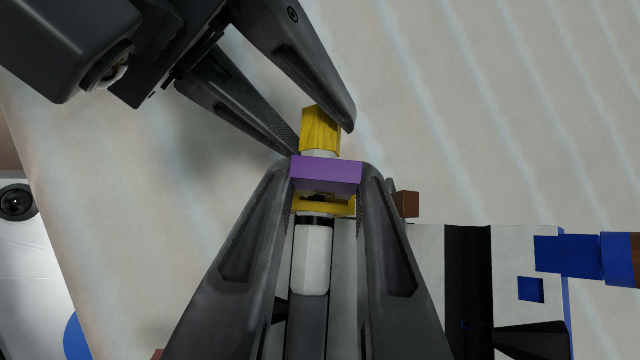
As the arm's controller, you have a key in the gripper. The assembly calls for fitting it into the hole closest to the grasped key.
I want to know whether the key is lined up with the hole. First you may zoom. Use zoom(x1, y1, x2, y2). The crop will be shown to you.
zoom(260, 130, 410, 280)
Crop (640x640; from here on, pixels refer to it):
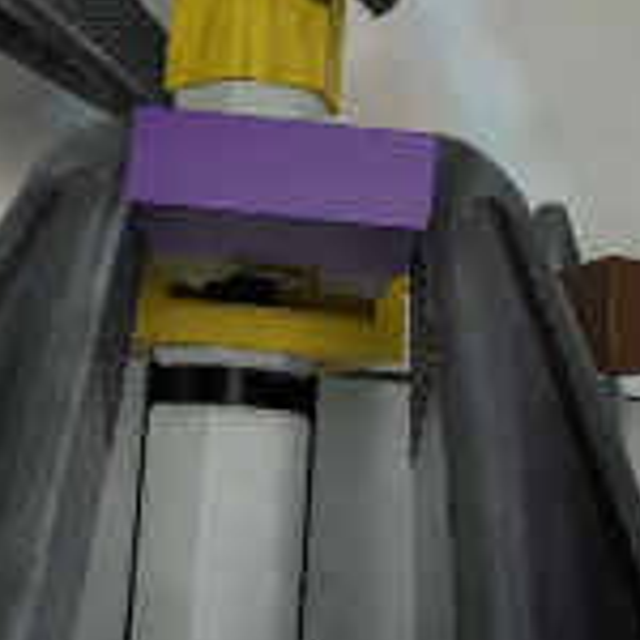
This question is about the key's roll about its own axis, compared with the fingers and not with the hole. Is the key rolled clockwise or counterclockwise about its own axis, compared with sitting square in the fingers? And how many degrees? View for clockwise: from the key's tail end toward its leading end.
clockwise, 1°
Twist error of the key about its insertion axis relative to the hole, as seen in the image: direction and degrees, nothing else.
clockwise 2°
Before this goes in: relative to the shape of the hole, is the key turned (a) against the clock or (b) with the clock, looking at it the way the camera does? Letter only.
b
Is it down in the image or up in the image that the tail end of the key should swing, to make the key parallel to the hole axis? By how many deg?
down, 10°
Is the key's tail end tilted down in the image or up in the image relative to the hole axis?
up
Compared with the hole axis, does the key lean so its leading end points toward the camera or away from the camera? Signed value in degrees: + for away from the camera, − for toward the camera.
15
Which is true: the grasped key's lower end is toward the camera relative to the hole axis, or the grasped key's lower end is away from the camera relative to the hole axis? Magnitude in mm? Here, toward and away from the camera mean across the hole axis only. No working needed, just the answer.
toward, 2 mm
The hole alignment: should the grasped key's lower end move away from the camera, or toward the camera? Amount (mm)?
away, 2 mm
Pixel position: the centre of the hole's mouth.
[275, 285]
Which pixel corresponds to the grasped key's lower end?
[274, 275]
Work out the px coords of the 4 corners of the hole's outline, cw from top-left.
[170, 244], [380, 270], [377, 325], [166, 302]
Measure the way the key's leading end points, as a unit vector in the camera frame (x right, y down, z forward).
[0.00, 0.24, 0.97]
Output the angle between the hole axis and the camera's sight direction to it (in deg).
19°
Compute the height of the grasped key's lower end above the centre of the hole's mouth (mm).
6 mm
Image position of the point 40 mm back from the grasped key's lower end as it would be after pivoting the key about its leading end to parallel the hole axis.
[428, 214]
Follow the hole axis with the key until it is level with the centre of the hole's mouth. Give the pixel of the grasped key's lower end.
[258, 281]
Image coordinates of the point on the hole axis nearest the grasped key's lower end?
[292, 279]
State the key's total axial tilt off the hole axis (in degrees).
18°
